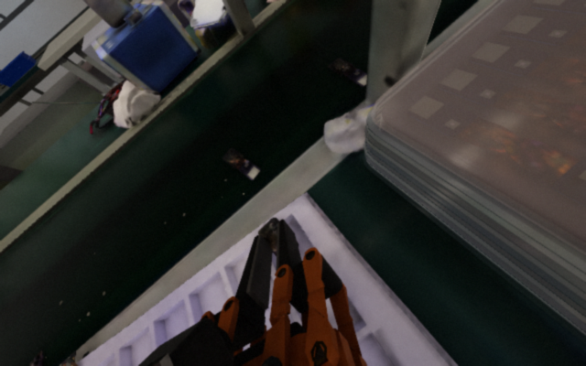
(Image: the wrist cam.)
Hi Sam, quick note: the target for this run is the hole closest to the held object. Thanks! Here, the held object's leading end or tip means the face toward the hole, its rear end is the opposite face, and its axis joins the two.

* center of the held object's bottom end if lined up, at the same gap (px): (283, 246)

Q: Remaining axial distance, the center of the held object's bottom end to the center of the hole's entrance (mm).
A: Unclear at this size: probably 0 to 16 mm. A closer look would help.

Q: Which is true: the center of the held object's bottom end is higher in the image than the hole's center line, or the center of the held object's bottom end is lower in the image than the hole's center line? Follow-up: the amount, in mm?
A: higher, 6.6 mm

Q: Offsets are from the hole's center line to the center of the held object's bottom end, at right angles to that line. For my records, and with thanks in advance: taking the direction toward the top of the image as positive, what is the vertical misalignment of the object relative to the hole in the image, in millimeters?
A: +6.6 mm
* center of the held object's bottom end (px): (278, 238)
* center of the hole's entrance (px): (288, 247)

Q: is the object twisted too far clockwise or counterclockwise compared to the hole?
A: counterclockwise

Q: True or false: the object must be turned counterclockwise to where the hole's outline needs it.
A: False

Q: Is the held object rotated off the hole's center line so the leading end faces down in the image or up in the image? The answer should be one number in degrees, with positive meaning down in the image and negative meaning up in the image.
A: -17

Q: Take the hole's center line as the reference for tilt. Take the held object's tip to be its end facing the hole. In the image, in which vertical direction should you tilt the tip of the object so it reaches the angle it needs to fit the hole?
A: Down
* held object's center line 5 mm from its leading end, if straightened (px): (276, 238)
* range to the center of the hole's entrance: 19.5 cm
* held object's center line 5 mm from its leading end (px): (277, 240)

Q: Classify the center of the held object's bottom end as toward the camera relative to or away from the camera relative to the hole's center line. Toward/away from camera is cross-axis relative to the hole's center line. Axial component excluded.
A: away

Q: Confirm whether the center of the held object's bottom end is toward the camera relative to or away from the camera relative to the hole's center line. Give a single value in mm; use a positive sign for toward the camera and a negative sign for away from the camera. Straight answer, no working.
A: -7.2
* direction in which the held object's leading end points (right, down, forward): [0.16, 0.06, 0.99]

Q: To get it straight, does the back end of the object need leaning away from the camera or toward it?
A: Away from the camera
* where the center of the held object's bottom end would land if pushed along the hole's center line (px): (283, 239)
